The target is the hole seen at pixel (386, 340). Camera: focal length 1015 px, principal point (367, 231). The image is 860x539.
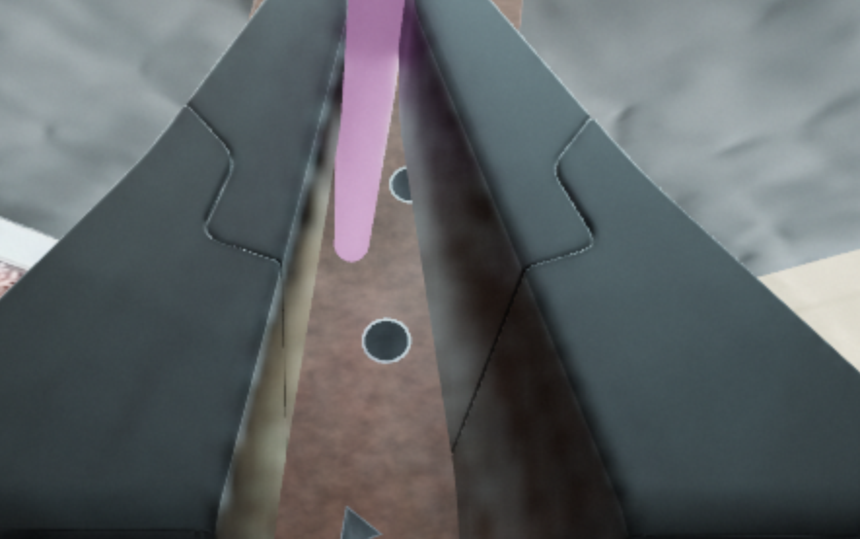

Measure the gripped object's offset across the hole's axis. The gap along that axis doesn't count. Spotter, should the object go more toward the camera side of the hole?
Yes

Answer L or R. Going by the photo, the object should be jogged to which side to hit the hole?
R

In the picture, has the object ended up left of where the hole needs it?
Yes

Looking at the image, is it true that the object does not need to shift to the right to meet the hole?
No

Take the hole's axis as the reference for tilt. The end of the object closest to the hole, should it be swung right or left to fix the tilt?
It should be swung right.

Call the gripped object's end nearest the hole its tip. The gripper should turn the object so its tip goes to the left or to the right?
So the tip goes to the right.

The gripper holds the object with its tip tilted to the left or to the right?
The tip is tilted to the left.

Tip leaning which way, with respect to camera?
Away from the camera.

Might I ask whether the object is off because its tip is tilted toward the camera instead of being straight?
No
